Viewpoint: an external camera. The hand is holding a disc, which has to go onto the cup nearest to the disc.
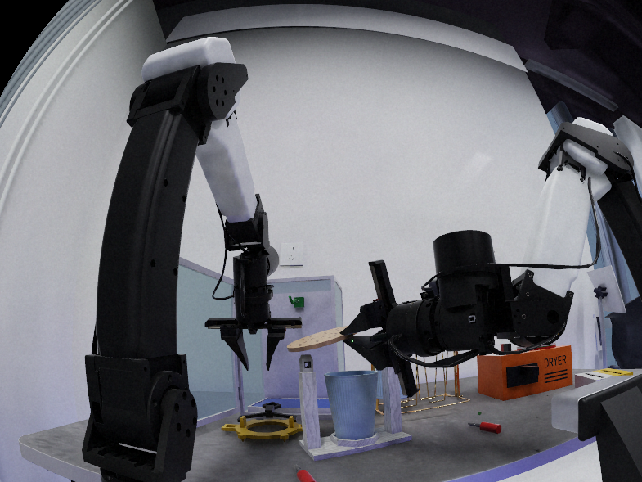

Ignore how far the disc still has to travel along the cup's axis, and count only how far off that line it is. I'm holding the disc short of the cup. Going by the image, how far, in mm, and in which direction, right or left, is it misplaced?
38 mm, left
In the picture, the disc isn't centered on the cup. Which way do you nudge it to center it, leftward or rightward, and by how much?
Rightward, 38 mm
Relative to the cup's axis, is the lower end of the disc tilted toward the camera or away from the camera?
away
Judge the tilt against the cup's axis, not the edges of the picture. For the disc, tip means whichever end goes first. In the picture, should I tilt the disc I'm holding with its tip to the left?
Yes
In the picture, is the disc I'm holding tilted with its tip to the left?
No
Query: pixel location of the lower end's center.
(323, 339)
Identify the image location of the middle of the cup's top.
(351, 372)
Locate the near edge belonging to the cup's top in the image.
(352, 375)
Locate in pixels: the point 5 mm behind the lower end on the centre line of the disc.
(322, 336)
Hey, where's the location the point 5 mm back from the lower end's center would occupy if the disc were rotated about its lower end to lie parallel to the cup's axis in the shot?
(323, 336)
